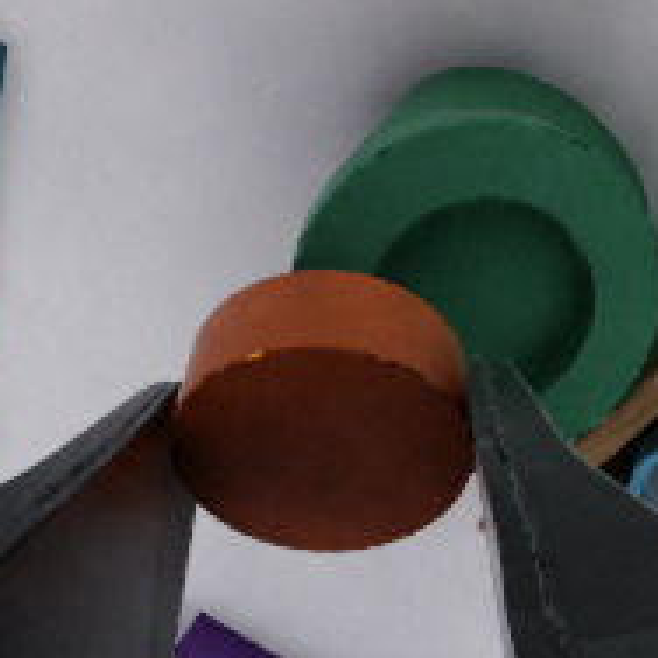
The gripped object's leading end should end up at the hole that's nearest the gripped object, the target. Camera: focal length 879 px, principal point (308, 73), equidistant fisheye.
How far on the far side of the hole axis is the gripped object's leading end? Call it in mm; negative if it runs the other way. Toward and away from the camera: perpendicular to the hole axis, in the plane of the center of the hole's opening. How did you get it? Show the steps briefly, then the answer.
Leading end at (327, 380), hole at (482, 310)
Gap along the axis ≈ 27.3 mm
Pushed straight in, it lands at (330, 305)
Its miss has a component of 32.2 px towards the camera
Scale that way ≈ 5.75 px/mm
Offset = 32.2 / 5.75 = 5.6 mm
Answer: -5.6

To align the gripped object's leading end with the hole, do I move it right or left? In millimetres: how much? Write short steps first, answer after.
Leading end at (327, 380), hole at (482, 310)
Gap along the axis ≈ 27.3 mm
Pushed straight in, it lands at (330, 305)
Its miss has a component of 148.7 px left
Scale that way ≈ 6.27 px/mm
Offset = 148.7 / 6.27 = 23.7 mm
Answer: right, 23.7 mm

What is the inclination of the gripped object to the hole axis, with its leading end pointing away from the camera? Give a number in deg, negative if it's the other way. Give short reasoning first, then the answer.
Leading end at (327, 380)
10 mm back along its center line: (322, 433)
If it were straight, that would be at (325, 416)
The difference has a component of 18.5 px away from the camera
At about 7.15 px/mm, that's 18.5 / 7.15 = 2.6 mm
Its back end leans asin(2.6 / 10) = 15° that way, so its leading end points towards the camera
Answer: -15

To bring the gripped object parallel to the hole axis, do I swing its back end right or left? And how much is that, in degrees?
right, 4 deg

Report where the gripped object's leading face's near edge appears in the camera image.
(295, 269)

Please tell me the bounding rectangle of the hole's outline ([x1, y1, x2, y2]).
[365, 197, 595, 413]

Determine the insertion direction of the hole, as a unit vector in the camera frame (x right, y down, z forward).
[0.04, -0.11, 0.99]
